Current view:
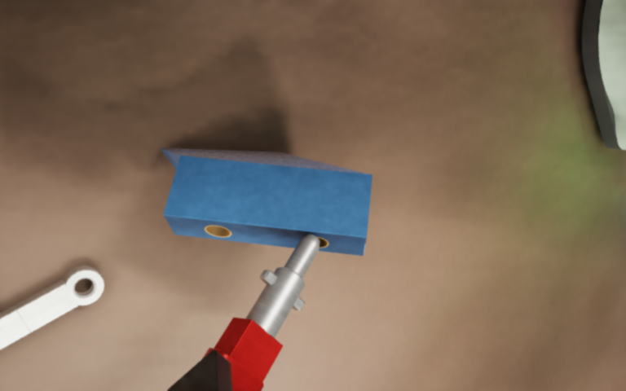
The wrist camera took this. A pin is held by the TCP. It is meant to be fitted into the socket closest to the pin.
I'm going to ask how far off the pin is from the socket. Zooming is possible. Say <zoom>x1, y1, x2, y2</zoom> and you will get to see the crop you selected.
<zoom>260, 190, 390, 320</zoom>
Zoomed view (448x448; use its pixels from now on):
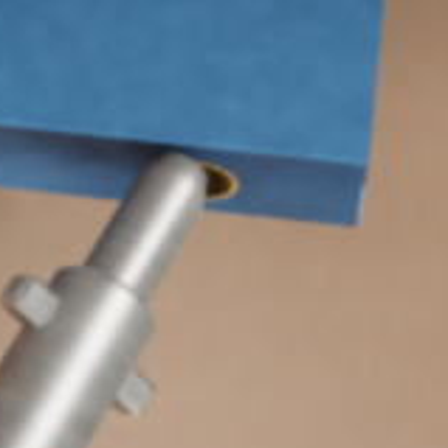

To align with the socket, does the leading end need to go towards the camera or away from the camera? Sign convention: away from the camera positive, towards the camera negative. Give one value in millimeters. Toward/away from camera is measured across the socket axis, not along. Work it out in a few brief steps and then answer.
Leading end at [185, 166], socket at [190, 180]
Gap along the axis ≈ 1.1 mm
Pushed straight in, it lands at [187, 157]
Its miss has a component of 22.0 px towards the camera
Scale that way ≈ 3.65 px/mm
Offset = 22.0 / 3.65 = 6.0 mm
Final answer: 6.0

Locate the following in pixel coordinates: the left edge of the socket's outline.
[148, 174]

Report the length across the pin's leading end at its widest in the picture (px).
59

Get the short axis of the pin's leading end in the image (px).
25

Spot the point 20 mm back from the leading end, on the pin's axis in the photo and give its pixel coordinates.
[96, 314]

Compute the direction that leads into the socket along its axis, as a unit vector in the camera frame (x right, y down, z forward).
[0.13, -0.87, 0.48]

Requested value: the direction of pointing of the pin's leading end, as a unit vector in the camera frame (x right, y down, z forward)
[0.46, -0.74, 0.49]

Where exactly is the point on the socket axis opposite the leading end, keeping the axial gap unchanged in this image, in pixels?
[189, 189]
